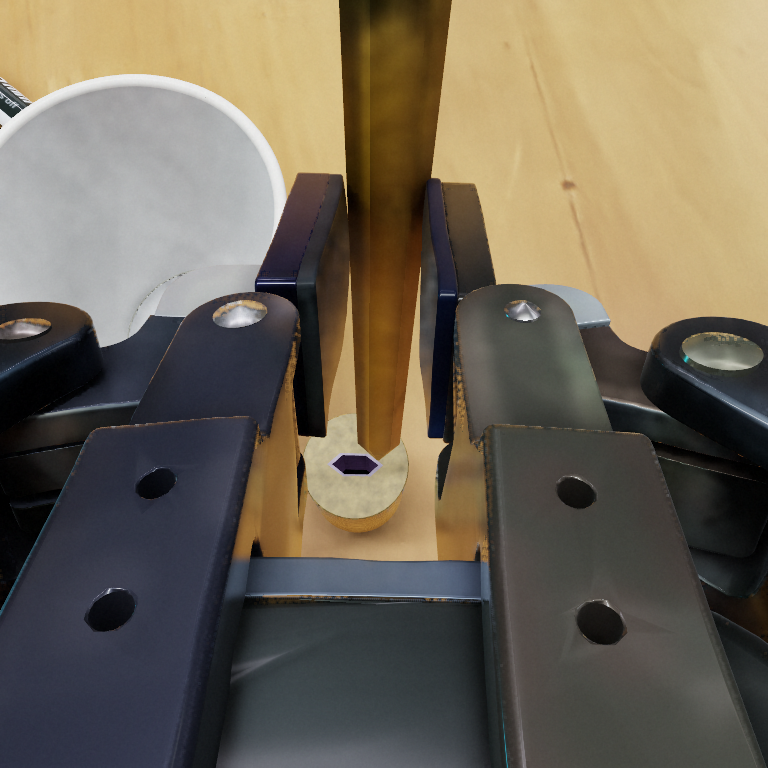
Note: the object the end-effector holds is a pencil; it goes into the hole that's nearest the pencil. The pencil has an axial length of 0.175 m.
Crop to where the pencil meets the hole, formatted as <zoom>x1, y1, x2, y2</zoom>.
<zoom>300, 360, 470, 530</zoom>
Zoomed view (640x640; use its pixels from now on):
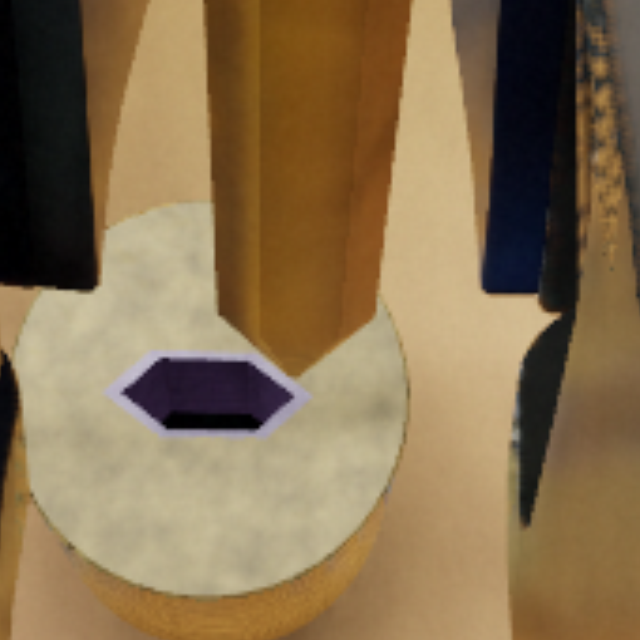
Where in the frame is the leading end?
(294, 376)
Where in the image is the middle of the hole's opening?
(207, 395)
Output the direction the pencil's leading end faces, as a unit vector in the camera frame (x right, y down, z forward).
[-0.02, 0.41, 0.91]
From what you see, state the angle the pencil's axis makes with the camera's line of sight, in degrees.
18
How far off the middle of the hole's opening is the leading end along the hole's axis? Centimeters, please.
Unclear from nearly end-on: about 0.1 to 2.6 cm. A look from the side would help.
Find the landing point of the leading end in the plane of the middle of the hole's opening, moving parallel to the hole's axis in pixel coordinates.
(292, 399)
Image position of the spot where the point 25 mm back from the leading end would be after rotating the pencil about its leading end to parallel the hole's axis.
(297, 317)
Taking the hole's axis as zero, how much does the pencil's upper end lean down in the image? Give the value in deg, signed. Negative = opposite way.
-8
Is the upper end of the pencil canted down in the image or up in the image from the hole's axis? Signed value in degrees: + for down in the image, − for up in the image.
-8
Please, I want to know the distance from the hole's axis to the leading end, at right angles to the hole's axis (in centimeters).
0.7
